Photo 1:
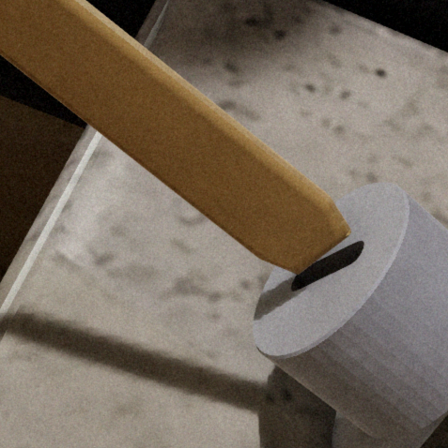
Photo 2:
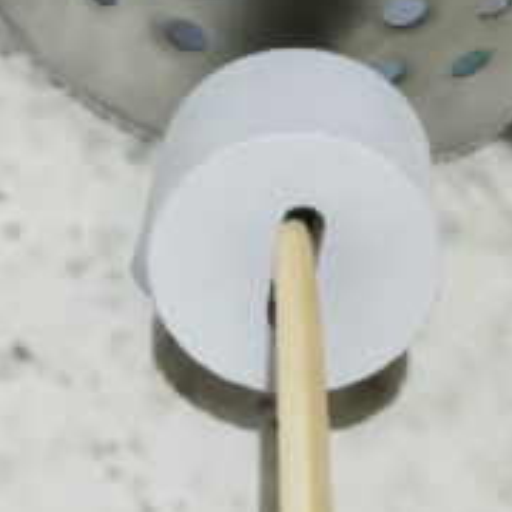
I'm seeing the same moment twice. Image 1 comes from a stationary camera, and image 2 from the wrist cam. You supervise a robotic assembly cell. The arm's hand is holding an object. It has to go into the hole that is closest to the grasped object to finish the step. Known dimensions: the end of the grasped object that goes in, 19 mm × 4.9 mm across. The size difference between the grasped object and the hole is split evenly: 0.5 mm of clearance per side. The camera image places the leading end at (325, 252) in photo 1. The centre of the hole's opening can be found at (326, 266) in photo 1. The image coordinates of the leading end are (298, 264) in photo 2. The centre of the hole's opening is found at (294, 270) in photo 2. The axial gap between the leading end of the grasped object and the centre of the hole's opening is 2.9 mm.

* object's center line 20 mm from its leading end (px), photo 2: (297, 341)
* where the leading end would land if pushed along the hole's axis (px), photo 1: (336, 261)
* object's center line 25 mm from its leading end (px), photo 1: (226, 170)
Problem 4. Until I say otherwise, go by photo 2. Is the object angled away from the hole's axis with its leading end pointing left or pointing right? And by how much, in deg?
0°
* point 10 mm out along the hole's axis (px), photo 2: (294, 307)
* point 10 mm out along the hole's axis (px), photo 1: (289, 234)
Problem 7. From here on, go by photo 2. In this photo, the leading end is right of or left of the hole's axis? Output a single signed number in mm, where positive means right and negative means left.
0
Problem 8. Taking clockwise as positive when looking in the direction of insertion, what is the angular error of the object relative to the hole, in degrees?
-16°
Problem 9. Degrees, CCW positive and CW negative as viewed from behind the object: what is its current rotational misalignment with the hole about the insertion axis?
16°
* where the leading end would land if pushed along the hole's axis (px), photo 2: (298, 254)
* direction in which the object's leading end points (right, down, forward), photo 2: [0.02, -0.58, 0.82]
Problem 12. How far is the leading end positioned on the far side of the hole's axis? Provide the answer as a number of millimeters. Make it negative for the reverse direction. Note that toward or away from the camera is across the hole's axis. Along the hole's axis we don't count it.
-3
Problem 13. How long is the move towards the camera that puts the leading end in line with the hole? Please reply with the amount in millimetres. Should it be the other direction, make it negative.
-3
